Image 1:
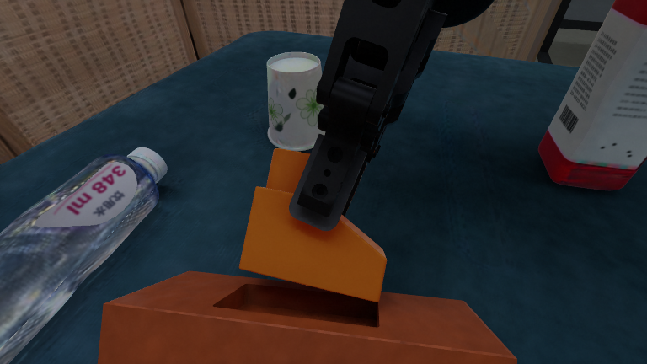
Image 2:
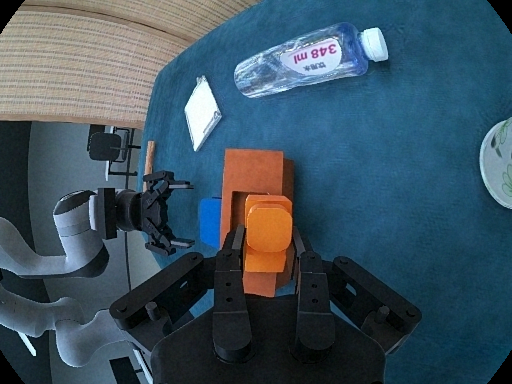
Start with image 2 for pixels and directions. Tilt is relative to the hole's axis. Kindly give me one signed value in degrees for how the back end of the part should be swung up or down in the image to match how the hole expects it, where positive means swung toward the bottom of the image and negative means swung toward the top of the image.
-8°
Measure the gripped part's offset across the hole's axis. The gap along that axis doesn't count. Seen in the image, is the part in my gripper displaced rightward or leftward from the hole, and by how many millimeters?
Rightward, 15.2 mm
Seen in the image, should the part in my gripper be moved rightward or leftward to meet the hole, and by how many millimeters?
Leftward, 15.2 mm
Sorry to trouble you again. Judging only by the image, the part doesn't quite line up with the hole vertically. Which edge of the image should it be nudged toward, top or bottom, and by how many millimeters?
Top, 2.0 mm
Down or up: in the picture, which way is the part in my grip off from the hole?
down
